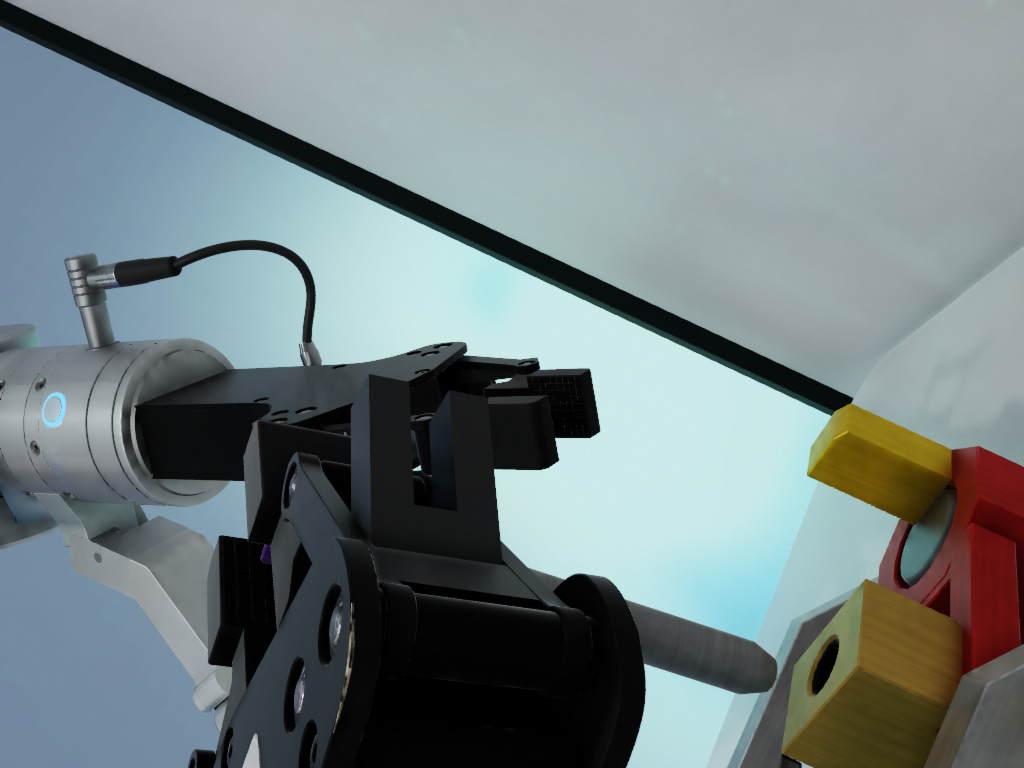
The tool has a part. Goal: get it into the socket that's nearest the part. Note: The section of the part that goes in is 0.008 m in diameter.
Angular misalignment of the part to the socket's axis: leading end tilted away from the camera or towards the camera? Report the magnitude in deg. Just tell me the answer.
Away, 9 deg
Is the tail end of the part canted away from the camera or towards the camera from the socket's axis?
Towards
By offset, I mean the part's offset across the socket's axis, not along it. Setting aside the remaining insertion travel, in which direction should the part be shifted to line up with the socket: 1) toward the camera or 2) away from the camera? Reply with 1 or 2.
2
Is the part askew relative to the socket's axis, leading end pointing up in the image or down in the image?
Up
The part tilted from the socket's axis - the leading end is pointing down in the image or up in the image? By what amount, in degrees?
Up, 7 deg
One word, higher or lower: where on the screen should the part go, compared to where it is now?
higher
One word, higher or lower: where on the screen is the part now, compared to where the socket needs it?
lower
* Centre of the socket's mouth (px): (823, 666)
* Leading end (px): (770, 675)
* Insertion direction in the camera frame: [0.90, 0.43, -0.04]
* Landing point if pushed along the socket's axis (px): (819, 699)
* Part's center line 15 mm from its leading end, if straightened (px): (678, 631)
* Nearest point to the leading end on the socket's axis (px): (775, 643)
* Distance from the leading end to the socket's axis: 6.7 mm
